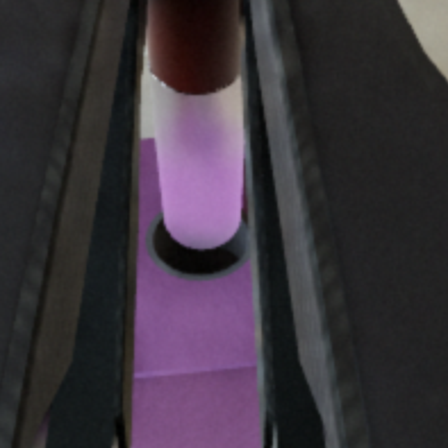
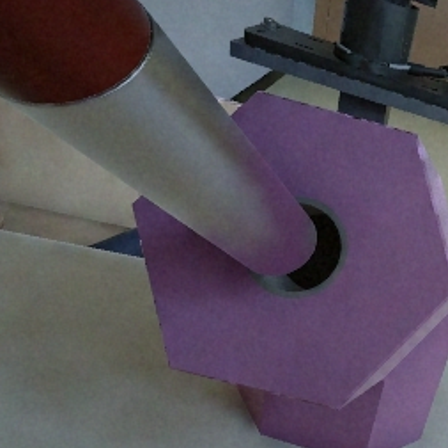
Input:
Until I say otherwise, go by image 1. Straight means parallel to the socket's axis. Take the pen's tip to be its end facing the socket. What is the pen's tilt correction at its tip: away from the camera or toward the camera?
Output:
The tip needs 15° toward the camera.

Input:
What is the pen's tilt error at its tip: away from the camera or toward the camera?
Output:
The tip is off by 15° away from the camera.
